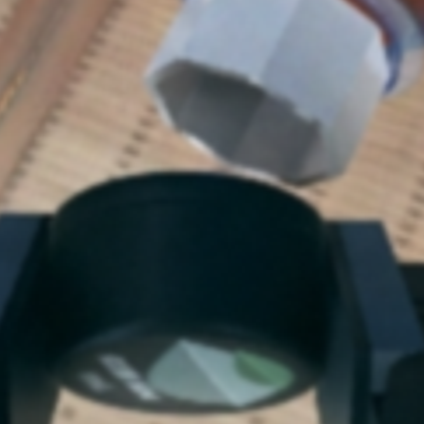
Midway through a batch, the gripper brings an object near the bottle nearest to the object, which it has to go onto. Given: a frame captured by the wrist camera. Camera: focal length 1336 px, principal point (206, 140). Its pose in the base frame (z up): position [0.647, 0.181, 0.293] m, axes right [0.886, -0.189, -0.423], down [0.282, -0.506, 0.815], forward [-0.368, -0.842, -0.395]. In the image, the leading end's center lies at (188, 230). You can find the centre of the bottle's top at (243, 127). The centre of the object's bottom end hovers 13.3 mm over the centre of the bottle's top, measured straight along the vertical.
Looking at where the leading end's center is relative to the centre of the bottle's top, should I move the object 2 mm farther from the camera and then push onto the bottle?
Not yet. That move goes the wrong way. Tilt the object's tail end 23° left and 7° farther from the camera, pivoting on its leading end. Shift the object 2 mm closer to the camera. Then push it straight on.
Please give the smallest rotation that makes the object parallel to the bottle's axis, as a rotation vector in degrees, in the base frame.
[-3, -24, 0]
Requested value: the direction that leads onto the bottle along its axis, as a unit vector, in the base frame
[0.00, 0.00, -1.00]
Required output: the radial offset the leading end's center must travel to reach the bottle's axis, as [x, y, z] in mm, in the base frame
[1.0, 1.9, 0.0]
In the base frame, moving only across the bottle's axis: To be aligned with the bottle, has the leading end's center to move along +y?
Yes
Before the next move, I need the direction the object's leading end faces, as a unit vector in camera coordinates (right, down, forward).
[0.01, -0.88, 0.47]
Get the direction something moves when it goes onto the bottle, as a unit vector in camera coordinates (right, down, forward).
[0.42, -0.82, 0.39]
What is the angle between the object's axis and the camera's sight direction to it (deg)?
66
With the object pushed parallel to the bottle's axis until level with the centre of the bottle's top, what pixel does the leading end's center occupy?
(238, 133)
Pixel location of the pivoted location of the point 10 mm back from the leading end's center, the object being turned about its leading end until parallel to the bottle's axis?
(149, 308)
